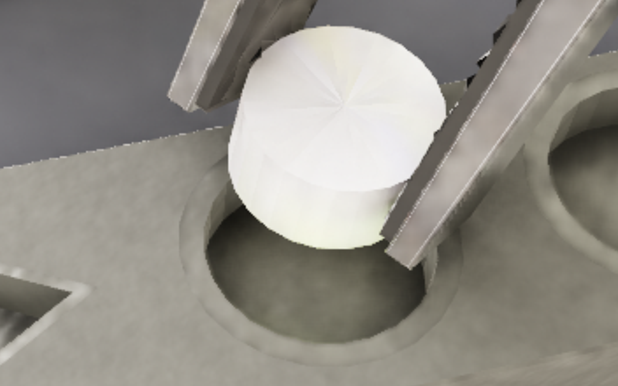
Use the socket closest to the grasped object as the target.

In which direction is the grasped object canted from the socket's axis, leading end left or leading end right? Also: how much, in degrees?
left, 3 degrees

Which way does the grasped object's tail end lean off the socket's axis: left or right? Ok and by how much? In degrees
right, 3 degrees

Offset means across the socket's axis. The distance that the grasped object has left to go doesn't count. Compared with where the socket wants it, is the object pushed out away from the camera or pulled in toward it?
Pushed out

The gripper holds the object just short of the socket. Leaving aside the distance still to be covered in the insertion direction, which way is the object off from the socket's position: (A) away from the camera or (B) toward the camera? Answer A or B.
A
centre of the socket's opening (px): [320, 242]
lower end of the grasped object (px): [324, 172]
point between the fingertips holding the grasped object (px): [323, 152]
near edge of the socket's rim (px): [300, 341]
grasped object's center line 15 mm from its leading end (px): [342, 111]
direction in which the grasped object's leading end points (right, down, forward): [-0.05, 0.51, 0.86]
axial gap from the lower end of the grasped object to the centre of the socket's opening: 2.0 mm
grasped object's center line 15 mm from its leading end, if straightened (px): [336, 108]
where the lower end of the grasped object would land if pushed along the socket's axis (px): [322, 180]
